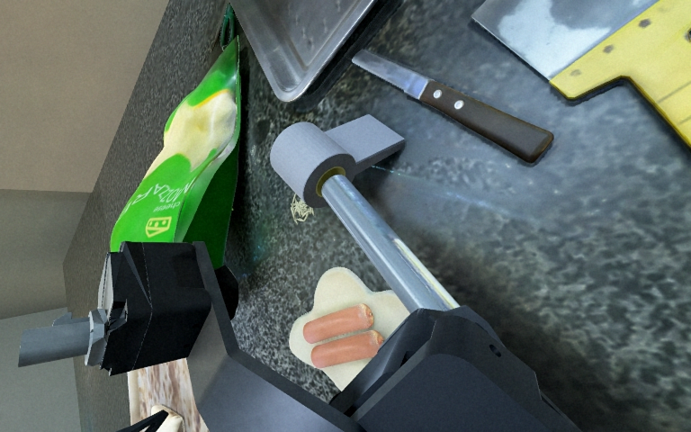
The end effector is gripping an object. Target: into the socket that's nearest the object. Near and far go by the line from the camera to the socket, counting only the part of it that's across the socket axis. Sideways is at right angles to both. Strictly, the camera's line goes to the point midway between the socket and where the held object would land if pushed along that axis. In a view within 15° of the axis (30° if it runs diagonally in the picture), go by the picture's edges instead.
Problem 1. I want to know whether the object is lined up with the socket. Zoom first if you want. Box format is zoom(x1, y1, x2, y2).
zoom(280, 110, 450, 280)
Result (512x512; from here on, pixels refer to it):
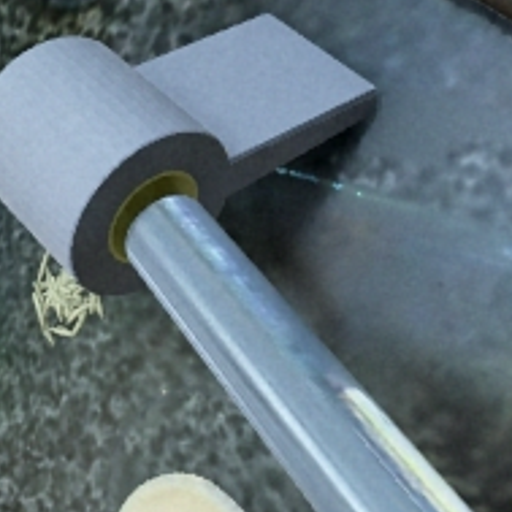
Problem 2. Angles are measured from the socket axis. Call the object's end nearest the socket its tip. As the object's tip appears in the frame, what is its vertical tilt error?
Tip tilted up
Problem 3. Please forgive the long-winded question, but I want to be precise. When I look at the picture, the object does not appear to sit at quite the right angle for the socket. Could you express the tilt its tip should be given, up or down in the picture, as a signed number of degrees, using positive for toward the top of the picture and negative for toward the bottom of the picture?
-5°
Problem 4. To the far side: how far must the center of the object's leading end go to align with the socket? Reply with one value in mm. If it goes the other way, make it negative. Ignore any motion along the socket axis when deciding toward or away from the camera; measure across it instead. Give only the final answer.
12.2
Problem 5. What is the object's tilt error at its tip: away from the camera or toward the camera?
The tip is off by 9° away from the camera.
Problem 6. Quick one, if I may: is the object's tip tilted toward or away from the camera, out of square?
Away
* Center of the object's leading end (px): (165, 232)
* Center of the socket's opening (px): (154, 218)
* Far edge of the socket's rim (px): (174, 237)
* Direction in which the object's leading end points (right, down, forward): [-0.49, -0.63, 0.61]
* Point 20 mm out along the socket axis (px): (198, 260)
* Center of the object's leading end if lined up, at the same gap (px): (185, 247)
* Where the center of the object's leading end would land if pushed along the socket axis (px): (133, 202)
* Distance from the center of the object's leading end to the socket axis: 12.2 mm
